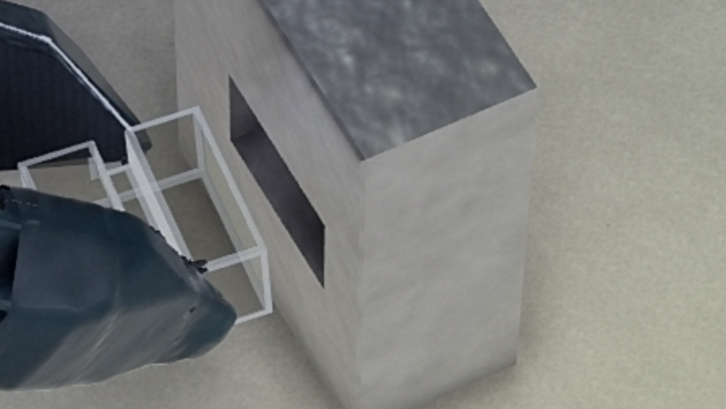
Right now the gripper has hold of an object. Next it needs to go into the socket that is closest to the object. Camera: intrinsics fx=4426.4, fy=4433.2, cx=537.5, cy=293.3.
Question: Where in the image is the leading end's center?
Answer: [235, 208]
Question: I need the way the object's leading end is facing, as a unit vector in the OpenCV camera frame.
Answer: [0.92, -0.31, 0.23]
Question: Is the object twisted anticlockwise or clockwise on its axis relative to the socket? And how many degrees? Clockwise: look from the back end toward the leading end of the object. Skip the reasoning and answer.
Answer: anticlockwise, 4.4 degrees
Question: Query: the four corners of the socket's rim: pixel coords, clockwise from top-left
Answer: [228, 73], [325, 225], [324, 290], [230, 140]
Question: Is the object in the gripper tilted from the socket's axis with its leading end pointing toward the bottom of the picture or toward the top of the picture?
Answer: down
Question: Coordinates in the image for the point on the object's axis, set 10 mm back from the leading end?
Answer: [170, 229]
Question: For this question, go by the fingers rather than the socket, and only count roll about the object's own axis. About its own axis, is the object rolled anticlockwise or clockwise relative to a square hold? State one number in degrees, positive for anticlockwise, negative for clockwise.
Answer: 3.3
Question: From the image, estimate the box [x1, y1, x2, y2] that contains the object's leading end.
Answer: [198, 105, 272, 312]
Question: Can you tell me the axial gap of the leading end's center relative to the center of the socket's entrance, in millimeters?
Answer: 6.3 mm
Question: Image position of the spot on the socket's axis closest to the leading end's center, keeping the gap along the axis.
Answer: [238, 198]
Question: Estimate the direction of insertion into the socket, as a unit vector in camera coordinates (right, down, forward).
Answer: [0.87, -0.38, 0.31]
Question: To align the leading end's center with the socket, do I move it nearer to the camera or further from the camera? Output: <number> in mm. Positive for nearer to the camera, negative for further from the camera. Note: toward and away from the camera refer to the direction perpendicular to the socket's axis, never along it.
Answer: 3.7
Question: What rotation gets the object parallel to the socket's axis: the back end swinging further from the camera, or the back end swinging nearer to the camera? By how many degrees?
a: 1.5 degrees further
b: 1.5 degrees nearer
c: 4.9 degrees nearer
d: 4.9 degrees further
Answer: c
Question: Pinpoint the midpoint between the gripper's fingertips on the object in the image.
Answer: [176, 229]
